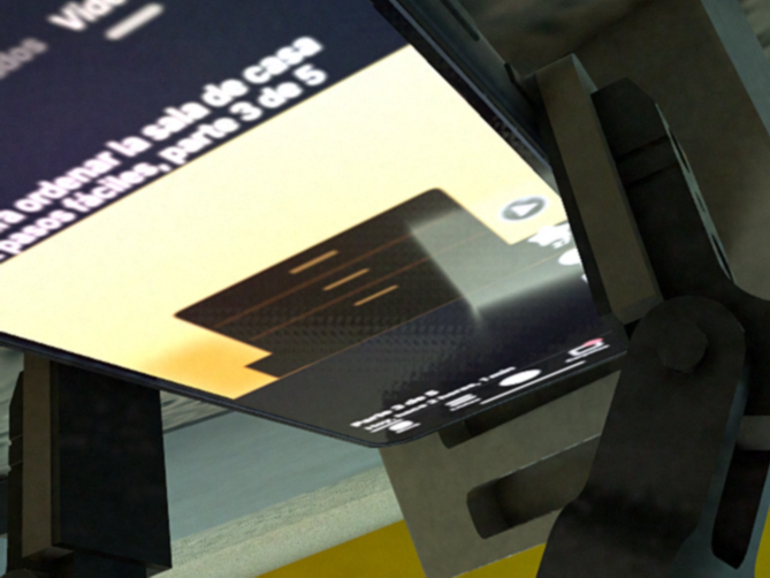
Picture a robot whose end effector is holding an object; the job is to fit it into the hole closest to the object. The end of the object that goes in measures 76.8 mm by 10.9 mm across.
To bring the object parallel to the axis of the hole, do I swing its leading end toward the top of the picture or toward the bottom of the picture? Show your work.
Leading end at [530, 370]
50 mm back along its center line: [427, 312]
If it were straight, that would be at [386, 401]
The difference has a component of 77.5 px toward the top of the picture
At about 5.8 px/mm, that's 77.5 / 5.8 = 13.4 mm
Its back end leans asin(13.4 / 50) = 16° that way, so its leading end points toward the bottom of the picture
Answer: Up
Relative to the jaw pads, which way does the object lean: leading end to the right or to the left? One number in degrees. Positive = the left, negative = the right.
0
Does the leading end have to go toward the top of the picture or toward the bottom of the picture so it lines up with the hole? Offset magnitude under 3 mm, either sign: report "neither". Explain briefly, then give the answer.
Leading end at [530, 370], hole at [564, 365]
Gap along the axis ≈ 11.3 mm
Pushed straight in, it lands at [555, 364]
Its miss has a component of 2.6 px toward the top of the picture
Scale that way ≈ 4.56 px/mm
Offset = 2.6 / 4.56 = 0.6 mm
Answer: neither
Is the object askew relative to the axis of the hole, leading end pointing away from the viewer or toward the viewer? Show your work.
Leading end at [530, 370]
50 mm back along its center line: [427, 312]
If it were straight, that would be at [386, 401]
The difference has a component of 48.2 px toward the viewer
At about 4.61 px/mm, that's 48.2 / 4.61 = 10.5 mm
Its back end leans asin(10.5 / 50) = 12° that way, so its leading end points away from the viewer
Answer: Away
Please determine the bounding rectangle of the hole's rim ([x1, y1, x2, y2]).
[427, 265, 730, 450]
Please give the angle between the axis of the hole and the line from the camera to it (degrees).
29
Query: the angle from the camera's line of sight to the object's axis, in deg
24
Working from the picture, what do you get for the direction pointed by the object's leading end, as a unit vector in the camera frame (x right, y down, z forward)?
[0.43, 0.30, 0.85]
